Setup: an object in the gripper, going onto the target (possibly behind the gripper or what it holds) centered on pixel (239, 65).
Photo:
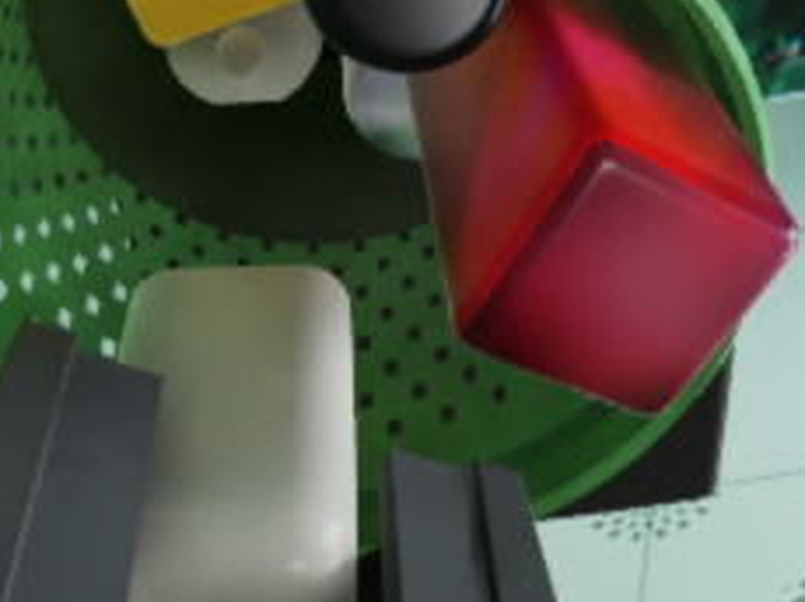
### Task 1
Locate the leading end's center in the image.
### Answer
(242, 349)

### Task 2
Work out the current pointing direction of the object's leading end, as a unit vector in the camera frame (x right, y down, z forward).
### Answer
[0.11, -0.55, 0.83]

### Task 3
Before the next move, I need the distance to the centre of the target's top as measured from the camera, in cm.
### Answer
15.1 cm

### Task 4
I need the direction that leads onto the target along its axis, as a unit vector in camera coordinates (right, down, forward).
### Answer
[0.11, -0.61, 0.78]

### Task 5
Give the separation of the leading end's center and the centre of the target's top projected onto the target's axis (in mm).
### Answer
48.4 mm

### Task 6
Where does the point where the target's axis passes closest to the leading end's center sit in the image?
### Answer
(213, 304)

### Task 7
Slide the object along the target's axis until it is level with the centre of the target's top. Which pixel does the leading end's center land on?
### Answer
(260, 103)

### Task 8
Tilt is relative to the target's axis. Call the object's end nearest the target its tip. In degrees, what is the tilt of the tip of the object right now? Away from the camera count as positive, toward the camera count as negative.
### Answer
+4.5°

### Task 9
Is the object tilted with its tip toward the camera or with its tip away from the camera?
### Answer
It's tilted 4.5° with its tip away from the camera.

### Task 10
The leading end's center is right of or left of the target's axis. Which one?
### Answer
Right

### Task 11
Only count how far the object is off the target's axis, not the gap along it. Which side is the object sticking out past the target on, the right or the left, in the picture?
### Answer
right

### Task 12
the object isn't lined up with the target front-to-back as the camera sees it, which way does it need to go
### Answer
forward, toward the camera

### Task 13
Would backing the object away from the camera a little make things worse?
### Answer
Yes
